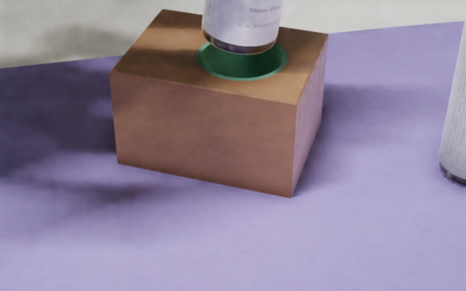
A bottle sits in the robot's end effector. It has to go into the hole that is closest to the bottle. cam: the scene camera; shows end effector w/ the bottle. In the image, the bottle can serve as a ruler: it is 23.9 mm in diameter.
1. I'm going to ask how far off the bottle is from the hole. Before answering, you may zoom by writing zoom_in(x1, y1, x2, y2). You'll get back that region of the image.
zoom_in(170, 0, 320, 150)
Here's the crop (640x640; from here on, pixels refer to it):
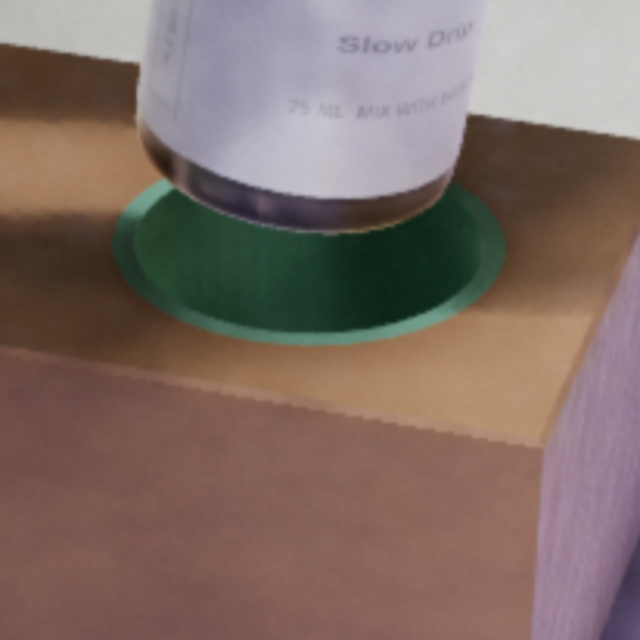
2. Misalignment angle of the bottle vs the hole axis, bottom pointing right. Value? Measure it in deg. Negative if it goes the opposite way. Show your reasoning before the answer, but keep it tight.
Bottom at (291, 162)
10 mm back along its center line: (312, 40)
If it were straight, that would be at (293, 39)
The difference has a component of 19.5 px right
At about 13.92 px/mm, that's 19.5 / 13.92 = 1.4 mm
Its tail end leans asin(1.4 / 10) = 8° that way, so its bottom points left
Answer: -8
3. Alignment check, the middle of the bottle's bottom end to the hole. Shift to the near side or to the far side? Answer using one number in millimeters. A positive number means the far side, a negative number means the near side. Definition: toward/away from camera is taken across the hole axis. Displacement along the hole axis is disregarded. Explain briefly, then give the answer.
Bottom at (291, 162), hole at (308, 242)
Gap along the axis ≈ 8.4 mm
Pushed straight in, it lands at (290, 262)
Its miss has a component of 20.4 px to the near side
Scale that way ≈ 6.7 px/mm
Offset = 20.4 / 6.7 = 3.0 mm
Answer: 3.0
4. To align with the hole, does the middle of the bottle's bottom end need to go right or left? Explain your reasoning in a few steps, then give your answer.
Bottom at (291, 162), hole at (308, 242)
Gap along the axis ≈ 8.4 mm
Pushed straight in, it lands at (290, 262)
Its miss has a component of 18.3 px left
Scale that way ≈ 13.27 px/mm
Offset = 18.3 / 13.27 = 1.4 mm
Answer: right
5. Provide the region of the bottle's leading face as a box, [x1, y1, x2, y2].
[135, 87, 447, 243]
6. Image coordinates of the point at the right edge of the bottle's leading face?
(447, 184)
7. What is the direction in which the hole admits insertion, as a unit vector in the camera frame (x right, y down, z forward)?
[-0.01, 0.81, 0.59]
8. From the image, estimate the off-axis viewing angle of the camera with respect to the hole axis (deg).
60
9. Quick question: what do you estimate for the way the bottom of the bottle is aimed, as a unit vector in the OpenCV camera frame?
[-0.15, 0.80, 0.58]
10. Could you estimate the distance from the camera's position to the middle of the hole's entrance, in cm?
26.3 cm
